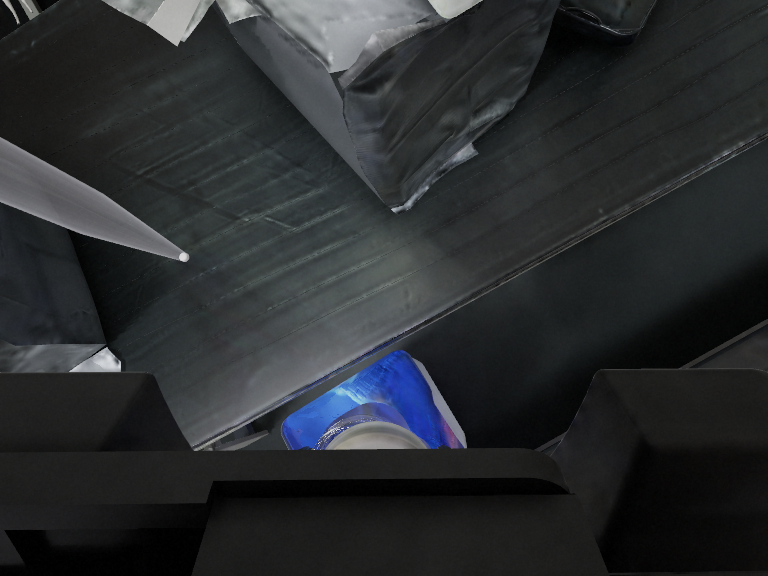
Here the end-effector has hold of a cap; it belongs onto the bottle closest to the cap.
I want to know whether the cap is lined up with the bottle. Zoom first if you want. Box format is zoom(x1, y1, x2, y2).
zoom(270, 316, 530, 576)
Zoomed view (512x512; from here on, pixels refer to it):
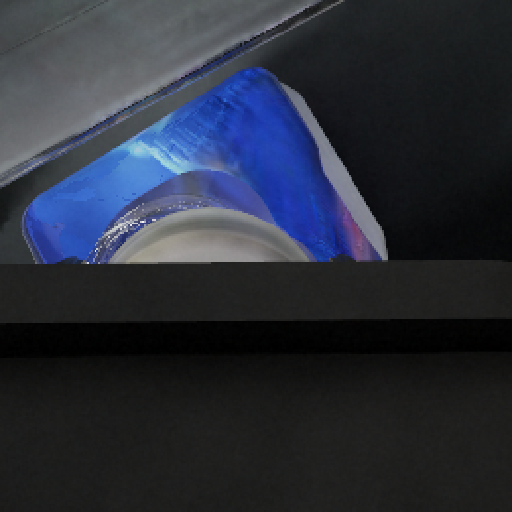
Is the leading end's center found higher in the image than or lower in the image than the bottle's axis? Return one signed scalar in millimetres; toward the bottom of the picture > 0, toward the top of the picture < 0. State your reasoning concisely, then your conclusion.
Leading end at (209, 332), bottle at (154, 302)
Gap along the axis ≈ 29.5 mm
Pushed straight on, it lands at (231, 301)
Its miss has a component of 2.7 px toward the top of the picture
Scale that way ≈ 5.37 px/mm
Offset = 2.7 / 5.37 = 0.5 mm
Final answer: -0.5
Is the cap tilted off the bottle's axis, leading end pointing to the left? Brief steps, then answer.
Leading end at (209, 332)
10 mm back along its center line: (209, 348)
If it were straight, that would be at (200, 346)
The difference has a component of 9.5 px to the right
At about 6.37 px/mm, that's 9.5 / 6.37 = 1.5 mm
Its rear end leans asin(1.5 / 10) = 9° that way, so its leading end points to the left
Final answer: yes
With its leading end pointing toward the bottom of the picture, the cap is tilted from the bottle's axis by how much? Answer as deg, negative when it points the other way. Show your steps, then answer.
Leading end at (209, 332)
10 mm back along its center line: (209, 348)
If it were straight, that would be at (200, 346)
The difference has a component of 2.0 px toward the bottom of the picture
At about 6.78 px/mm, that's 2.0 / 6.78 = 0.3 mm
Its rear end leans asin(0.3 / 10) = 2° that way, so its leading end points toward the top of the picture
Final answer: -2
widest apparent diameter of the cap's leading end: 257 px
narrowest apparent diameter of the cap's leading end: 244 px
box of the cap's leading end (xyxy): [86, 206, 331, 463]
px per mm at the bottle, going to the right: 5.0
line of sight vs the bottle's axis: 15°
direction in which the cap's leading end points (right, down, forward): [-0.02, 0.14, 0.99]
